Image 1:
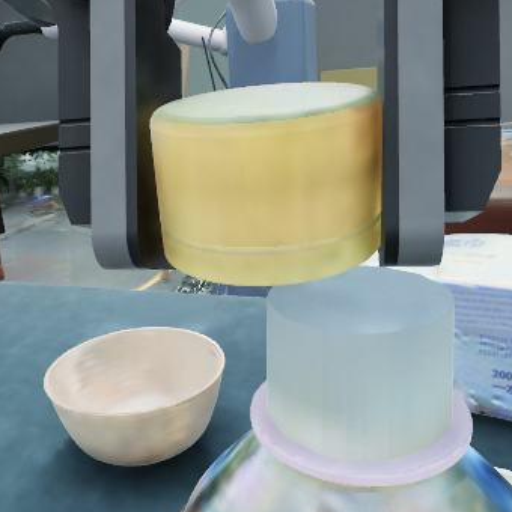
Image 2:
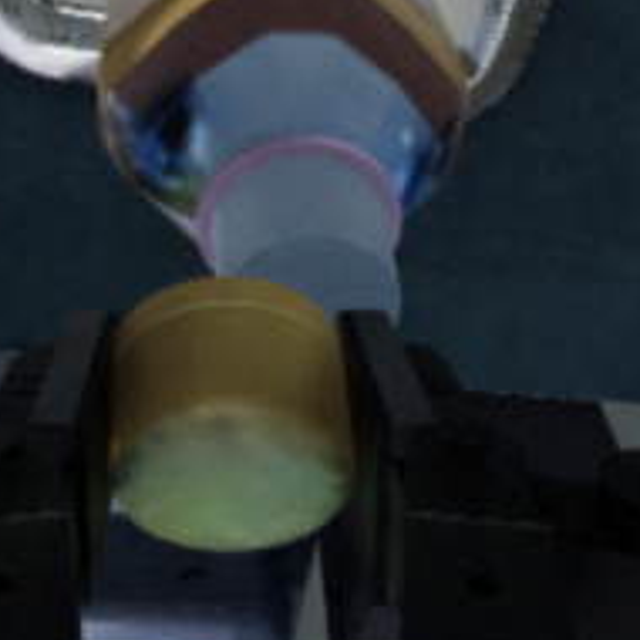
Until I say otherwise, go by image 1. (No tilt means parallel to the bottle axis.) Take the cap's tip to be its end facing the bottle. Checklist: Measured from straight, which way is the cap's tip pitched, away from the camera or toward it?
The tip is pitched 5° away from the camera.
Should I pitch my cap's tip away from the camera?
No.
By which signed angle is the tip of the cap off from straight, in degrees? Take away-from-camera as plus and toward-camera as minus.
+5°
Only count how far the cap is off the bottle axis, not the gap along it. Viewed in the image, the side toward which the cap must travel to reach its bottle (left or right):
Right
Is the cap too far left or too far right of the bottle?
left
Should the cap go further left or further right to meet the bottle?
right
